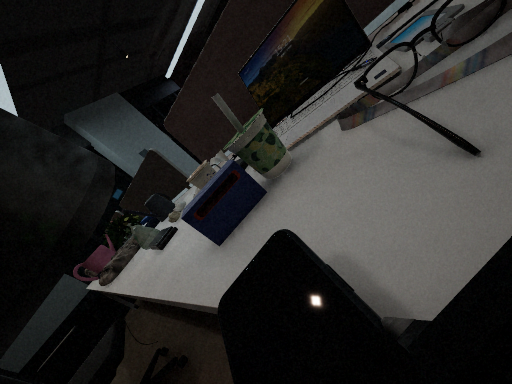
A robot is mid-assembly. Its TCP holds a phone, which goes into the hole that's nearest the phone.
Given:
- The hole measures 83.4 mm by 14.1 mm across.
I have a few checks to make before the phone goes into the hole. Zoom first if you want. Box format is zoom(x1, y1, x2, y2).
zoom(80, 74, 390, 384)
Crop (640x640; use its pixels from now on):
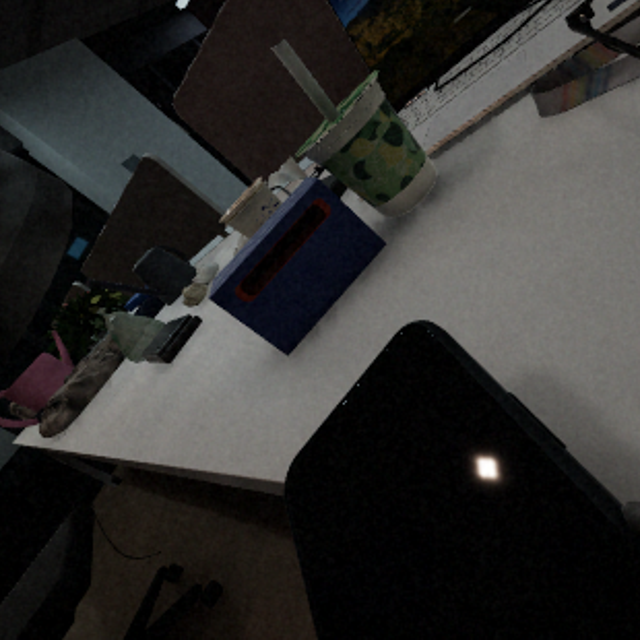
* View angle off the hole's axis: 13 degrees
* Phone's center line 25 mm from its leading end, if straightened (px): (375, 440)
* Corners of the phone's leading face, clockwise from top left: (402, 319), (419, 330), (306, 467), (286, 462)
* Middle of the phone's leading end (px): (353, 395)

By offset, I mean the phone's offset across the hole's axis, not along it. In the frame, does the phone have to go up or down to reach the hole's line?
It has to go up in the frame.
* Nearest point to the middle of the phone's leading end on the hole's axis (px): (332, 344)

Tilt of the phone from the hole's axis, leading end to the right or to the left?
Left

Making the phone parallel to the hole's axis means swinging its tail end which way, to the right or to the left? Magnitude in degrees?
7 degrees left
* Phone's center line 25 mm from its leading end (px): (383, 452)
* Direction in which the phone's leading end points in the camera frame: [-0.39, -0.37, 0.84]
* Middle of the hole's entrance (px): (283, 250)
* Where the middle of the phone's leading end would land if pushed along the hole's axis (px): (294, 277)

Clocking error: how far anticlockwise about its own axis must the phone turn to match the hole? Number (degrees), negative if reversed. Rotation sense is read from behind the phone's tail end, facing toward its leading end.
-6

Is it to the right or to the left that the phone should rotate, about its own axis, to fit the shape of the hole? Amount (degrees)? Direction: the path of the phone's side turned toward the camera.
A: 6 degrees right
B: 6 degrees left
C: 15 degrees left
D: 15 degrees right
A

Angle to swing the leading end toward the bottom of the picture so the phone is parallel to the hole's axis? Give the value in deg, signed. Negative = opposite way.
+12

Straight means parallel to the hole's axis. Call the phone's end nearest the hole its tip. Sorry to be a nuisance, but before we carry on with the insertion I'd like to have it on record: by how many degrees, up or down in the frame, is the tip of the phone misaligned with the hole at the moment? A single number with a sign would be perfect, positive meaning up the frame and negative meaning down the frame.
+12°
